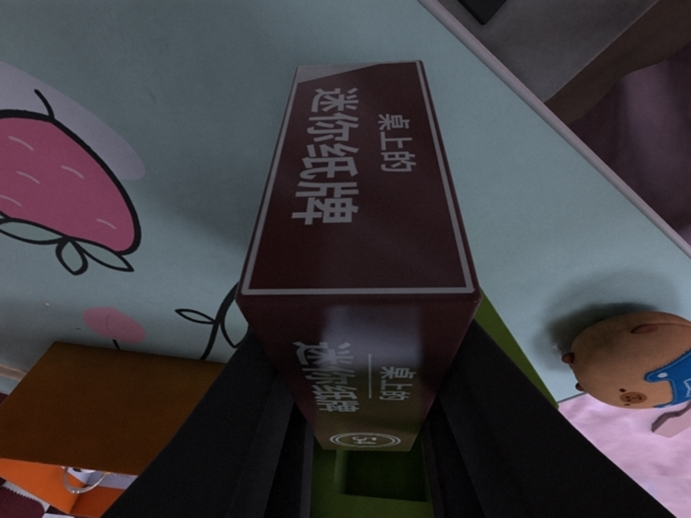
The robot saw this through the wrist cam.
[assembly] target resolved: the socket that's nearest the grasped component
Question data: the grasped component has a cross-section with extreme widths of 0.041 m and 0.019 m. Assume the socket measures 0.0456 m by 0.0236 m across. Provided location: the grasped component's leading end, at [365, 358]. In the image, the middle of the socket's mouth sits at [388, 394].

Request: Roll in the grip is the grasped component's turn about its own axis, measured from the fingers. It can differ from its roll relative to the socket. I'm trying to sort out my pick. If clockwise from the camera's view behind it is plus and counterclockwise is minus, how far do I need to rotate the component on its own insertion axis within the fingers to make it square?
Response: -3°

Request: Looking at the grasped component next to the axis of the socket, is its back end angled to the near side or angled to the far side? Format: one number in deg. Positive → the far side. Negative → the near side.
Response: -9

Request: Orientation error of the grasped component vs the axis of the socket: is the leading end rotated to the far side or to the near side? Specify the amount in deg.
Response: Far side, 9°

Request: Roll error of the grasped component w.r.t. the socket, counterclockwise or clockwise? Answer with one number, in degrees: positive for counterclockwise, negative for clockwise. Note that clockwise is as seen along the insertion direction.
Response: 3

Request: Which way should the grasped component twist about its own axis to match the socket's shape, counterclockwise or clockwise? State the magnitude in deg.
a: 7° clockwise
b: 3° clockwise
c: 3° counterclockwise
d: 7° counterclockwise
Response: b

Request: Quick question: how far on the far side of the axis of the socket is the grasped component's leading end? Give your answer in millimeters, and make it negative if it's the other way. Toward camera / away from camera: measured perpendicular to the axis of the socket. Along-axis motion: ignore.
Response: 4

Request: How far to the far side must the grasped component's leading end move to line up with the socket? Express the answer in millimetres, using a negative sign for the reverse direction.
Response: -4

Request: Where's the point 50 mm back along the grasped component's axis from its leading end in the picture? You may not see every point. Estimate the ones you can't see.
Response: [359, 215]

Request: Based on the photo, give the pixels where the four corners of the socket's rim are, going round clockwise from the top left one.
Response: [350, 320], [427, 323], [445, 504], [332, 493]

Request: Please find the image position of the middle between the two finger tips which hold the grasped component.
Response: [360, 295]

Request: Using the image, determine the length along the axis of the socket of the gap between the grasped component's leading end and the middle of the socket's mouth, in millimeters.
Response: 9 mm

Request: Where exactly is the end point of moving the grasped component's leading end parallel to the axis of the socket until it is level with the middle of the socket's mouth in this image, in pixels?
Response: [365, 377]

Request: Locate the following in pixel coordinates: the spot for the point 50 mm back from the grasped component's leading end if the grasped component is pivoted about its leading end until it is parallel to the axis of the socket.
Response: [359, 181]
